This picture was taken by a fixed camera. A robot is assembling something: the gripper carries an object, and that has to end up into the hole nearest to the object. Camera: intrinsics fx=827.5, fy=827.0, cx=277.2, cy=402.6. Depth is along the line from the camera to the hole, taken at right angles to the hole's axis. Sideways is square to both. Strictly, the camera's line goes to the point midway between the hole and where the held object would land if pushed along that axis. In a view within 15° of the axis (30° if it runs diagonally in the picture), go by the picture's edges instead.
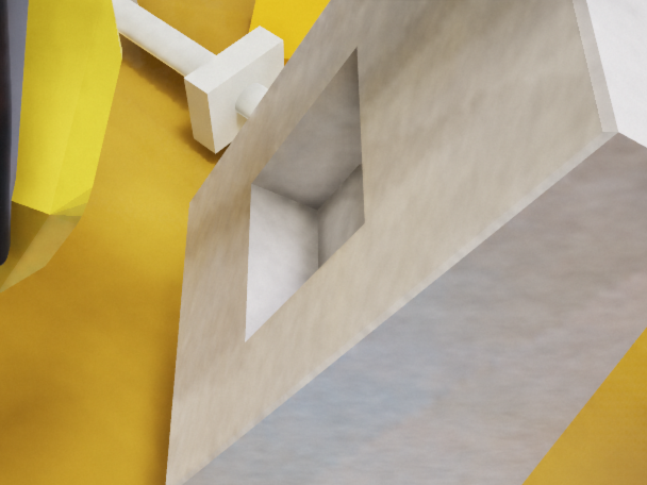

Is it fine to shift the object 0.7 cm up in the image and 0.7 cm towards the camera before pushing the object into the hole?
Not yet. That move goes the wrong way. Roll the object 14 degrees counterclockwise, as seen from its rear end. Move the object 0.7 cm up in the image and 0.7 cm away from the camera. Then push it straight in.
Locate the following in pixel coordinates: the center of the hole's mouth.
[298, 200]
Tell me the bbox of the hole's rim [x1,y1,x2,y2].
[245, 46, 364, 342]
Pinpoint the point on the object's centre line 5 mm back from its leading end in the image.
[43, 149]
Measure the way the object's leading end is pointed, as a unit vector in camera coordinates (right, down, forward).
[0.86, 0.25, 0.43]
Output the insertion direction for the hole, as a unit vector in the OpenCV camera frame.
[0.87, 0.24, 0.43]
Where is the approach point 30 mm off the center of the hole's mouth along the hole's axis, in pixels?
[120, 128]
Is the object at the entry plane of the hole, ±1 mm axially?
No
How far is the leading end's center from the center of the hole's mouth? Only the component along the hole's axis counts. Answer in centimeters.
3.5 cm
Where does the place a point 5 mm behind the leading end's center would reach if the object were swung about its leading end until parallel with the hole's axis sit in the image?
[43, 150]
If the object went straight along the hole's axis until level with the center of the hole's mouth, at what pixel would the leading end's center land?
[299, 246]
